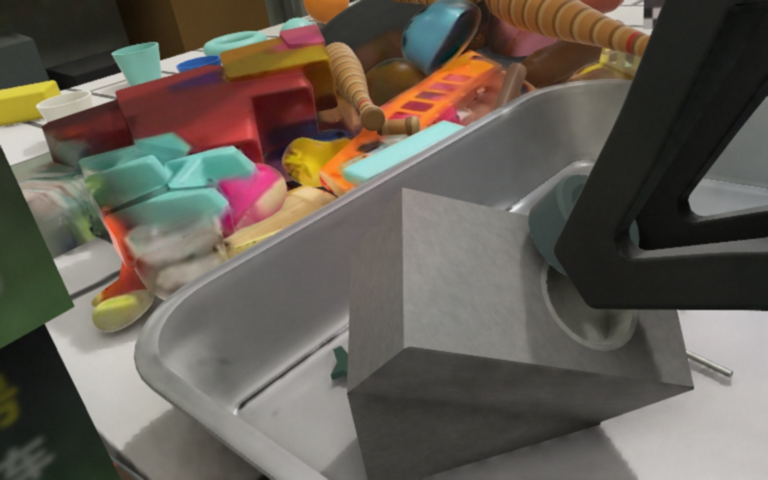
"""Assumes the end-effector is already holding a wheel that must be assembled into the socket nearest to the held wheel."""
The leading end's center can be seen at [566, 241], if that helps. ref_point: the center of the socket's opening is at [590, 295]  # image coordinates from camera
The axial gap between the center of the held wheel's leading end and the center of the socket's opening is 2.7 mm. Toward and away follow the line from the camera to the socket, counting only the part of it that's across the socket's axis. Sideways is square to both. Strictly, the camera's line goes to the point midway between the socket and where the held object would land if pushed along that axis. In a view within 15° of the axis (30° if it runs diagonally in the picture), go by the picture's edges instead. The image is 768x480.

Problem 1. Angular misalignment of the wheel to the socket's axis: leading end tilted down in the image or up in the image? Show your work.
Leading end at [566, 241]
10 mm back along its center line: [597, 215]
If it were straight, that would be at [595, 219]
The difference has a component of 2.7 px up in the image
At about 4.93 px/mm, that's 2.7 / 4.93 = 0.5 mm
Its rear end leans asin(0.5 / 10) = 3° that way, so its leading end points down in the image
=> down

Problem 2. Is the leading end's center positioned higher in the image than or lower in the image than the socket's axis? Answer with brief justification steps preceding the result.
Leading end at [566, 241], socket at [590, 295]
Gap along the axis ≈ 2.7 mm
Pushed straight in, it lands at [559, 246]
Its miss has a component of 57.5 px up in the image
Scale that way ≈ 4.69 px/mm
Offset = 57.5 / 4.69 = 12.3 mm
=> higher

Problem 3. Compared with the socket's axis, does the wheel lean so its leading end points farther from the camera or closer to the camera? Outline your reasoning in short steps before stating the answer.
If it were straight, the wheel would be seen about 46° from end-on
It's seen about 55° from end-on
Its rear end leans 55 - 46 = 9° farther from the camera, so its leading end points closer to the camera
=> closer

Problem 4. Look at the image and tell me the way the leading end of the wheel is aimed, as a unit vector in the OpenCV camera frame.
[-0.45, 0.54, 0.72]

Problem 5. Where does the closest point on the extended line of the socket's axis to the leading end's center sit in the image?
[598, 290]
